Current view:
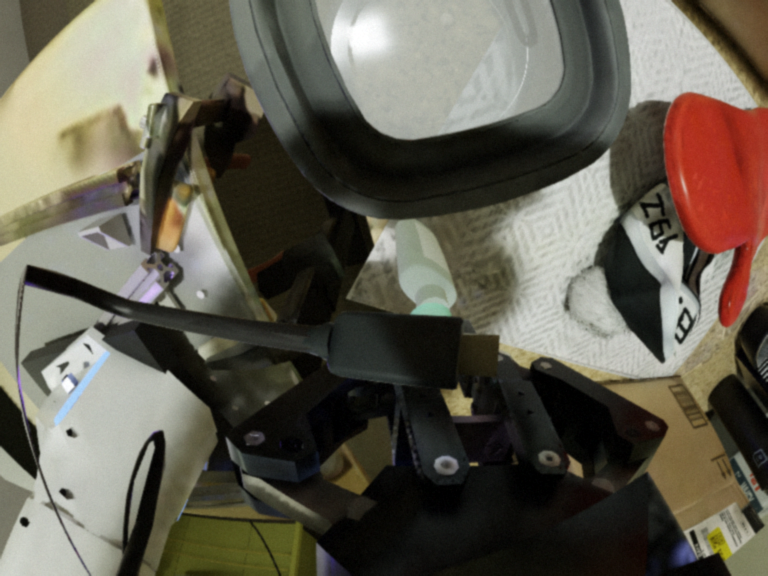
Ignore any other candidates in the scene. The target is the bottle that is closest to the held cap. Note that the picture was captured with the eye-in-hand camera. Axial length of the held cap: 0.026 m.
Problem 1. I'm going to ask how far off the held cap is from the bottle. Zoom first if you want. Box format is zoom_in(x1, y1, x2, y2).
zoom_in(390, 270, 490, 370)
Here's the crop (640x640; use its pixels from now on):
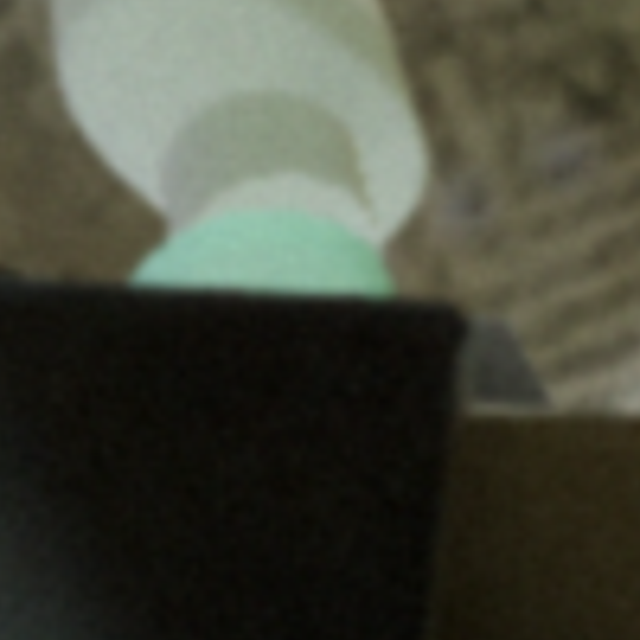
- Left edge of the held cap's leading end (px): (118, 346)
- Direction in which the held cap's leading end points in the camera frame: [-0.01, -0.57, 0.82]
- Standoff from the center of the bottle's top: 10 mm
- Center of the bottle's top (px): (278, 262)
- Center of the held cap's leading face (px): (256, 319)
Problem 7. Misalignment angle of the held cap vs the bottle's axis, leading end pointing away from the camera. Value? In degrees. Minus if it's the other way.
-3
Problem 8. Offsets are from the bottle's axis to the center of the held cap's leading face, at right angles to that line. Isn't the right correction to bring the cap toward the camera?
No
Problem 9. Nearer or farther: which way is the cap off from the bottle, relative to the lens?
Nearer
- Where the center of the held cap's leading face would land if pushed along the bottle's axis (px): (242, 248)
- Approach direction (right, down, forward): [-0.01, -0.53, 0.85]
